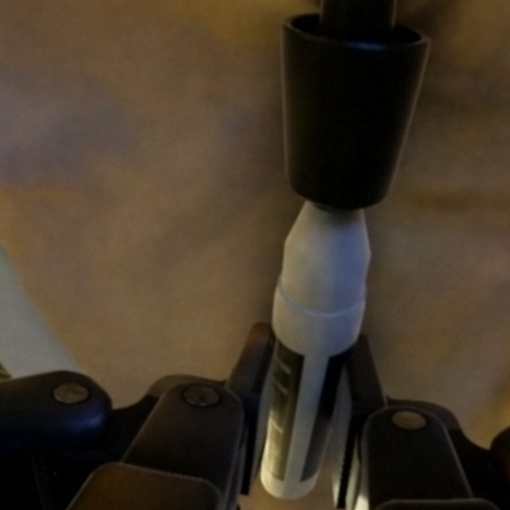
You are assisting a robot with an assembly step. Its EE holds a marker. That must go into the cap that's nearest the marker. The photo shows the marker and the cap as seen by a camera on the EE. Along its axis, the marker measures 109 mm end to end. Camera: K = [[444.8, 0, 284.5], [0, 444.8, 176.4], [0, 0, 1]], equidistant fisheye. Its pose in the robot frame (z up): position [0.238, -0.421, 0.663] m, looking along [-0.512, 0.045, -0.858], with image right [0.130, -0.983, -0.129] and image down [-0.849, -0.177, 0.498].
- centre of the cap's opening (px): [338, 180]
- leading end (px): [335, 199]
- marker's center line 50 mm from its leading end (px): [305, 383]
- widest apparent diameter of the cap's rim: 98 px
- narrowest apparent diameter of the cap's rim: 50 px
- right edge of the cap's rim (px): [387, 186]
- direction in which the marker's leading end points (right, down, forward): [0.06, -0.86, -0.50]
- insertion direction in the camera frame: [0.05, -0.86, -0.51]

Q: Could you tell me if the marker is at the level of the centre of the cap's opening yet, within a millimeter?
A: no
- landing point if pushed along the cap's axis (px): [337, 179]
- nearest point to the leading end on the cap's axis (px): [336, 199]

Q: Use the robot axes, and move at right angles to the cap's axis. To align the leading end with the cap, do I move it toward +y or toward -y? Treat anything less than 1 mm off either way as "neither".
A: neither

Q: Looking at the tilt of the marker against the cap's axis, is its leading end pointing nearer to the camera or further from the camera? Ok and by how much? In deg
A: further, 1°

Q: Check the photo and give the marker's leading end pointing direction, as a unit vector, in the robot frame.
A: [1.00, 0.07, -0.01]

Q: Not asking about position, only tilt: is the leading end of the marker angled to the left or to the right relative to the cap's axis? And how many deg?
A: 0°

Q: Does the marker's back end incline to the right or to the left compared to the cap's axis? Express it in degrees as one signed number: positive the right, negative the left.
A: 0
